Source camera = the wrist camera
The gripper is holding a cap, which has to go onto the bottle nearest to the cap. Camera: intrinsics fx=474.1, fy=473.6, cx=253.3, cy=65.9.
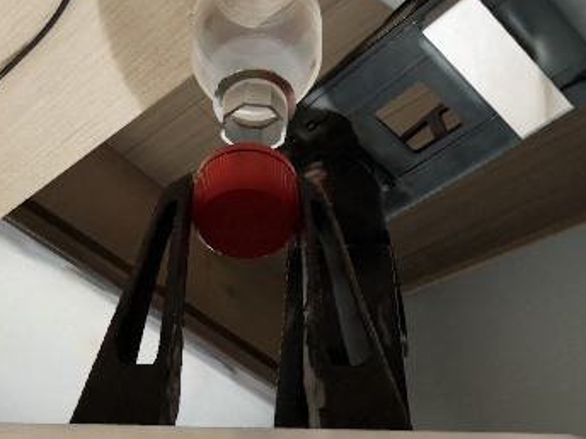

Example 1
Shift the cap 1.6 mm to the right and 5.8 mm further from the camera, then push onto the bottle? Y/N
No. Tilt the cap's back end 4° further from the camera, pivoting on its leading end. Then make that move, and guide it straight on.
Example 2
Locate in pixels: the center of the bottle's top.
(253, 129)
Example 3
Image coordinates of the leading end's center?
(246, 183)
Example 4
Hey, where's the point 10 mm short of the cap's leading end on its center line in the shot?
(245, 206)
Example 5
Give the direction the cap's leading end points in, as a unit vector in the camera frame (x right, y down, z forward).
[0.01, -0.45, 0.89]
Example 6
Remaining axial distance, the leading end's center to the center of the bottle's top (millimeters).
33.1 mm
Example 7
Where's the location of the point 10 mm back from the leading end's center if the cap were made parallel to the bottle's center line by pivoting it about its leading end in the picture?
(245, 208)
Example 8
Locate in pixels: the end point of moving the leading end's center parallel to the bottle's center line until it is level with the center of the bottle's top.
(249, 117)
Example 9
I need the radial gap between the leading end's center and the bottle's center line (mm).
6.0
